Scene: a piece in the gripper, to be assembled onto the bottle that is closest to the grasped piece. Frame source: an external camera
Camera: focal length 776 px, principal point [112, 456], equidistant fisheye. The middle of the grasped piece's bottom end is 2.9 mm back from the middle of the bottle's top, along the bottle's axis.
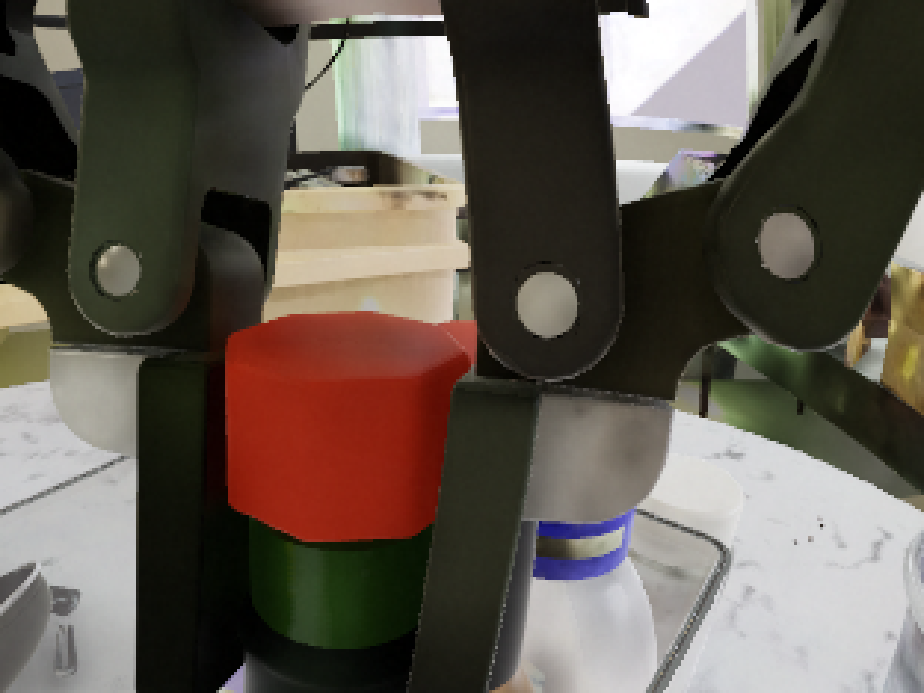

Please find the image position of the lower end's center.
[344, 480]
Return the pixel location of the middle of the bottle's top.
[343, 497]
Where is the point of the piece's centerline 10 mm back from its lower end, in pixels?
[345, 386]
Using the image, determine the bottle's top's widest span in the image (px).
192 px
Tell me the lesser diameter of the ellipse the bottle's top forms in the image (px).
97 px
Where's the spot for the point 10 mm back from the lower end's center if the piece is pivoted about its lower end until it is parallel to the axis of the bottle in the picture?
[345, 386]
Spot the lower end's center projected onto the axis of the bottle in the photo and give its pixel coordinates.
[344, 472]
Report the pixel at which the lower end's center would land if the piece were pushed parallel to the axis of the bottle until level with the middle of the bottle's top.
[344, 505]
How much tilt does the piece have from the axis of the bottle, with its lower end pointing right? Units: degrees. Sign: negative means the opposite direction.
-0.2
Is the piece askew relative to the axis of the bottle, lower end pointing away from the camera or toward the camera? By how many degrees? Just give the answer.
toward, 1.2°
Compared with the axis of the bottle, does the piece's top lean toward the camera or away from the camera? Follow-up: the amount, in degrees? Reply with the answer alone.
away, 1.2°
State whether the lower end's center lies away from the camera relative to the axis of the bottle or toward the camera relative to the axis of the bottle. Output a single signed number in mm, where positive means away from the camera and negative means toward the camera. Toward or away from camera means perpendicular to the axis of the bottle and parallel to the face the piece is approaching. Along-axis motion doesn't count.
-2
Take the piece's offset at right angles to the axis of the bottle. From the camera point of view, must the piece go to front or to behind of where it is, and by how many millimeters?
To behind, 2 mm
